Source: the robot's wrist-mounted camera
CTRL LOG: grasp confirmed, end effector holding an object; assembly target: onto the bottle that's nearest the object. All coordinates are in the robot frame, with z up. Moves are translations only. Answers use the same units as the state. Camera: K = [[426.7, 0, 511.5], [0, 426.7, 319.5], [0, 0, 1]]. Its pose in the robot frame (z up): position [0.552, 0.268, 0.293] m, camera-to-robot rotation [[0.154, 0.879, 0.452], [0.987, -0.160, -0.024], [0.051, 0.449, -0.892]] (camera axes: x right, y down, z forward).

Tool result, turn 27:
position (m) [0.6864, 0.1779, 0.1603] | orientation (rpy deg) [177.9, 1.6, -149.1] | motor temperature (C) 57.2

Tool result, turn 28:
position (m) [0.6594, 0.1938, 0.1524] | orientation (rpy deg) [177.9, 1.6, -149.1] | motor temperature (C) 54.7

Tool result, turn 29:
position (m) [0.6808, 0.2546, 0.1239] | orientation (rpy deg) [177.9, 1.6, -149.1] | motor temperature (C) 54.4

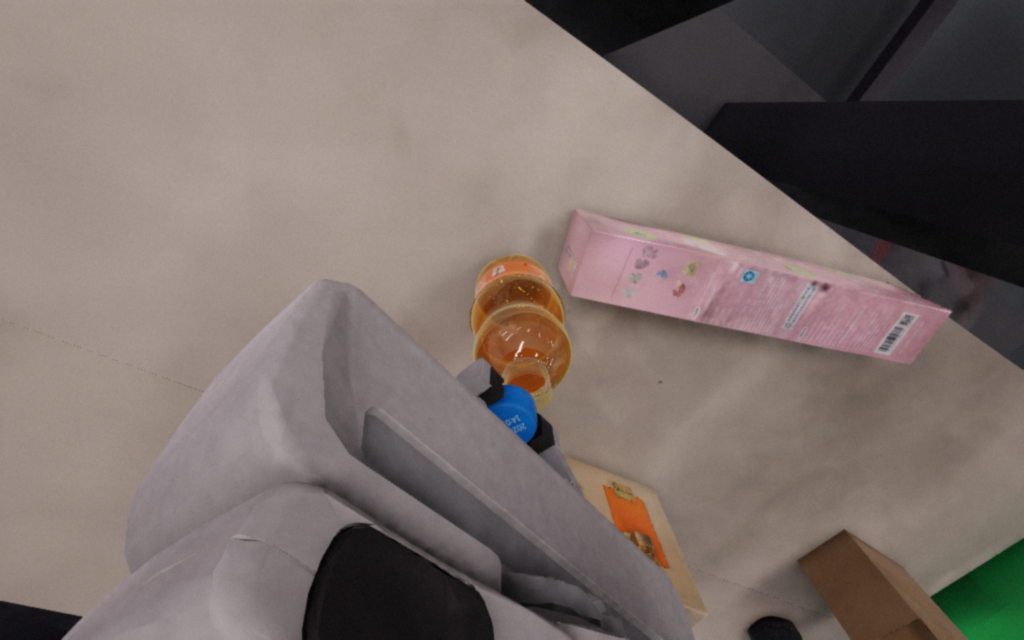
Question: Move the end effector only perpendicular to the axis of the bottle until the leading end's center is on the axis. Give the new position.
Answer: [0.6861, 0.2655, 0.1239]
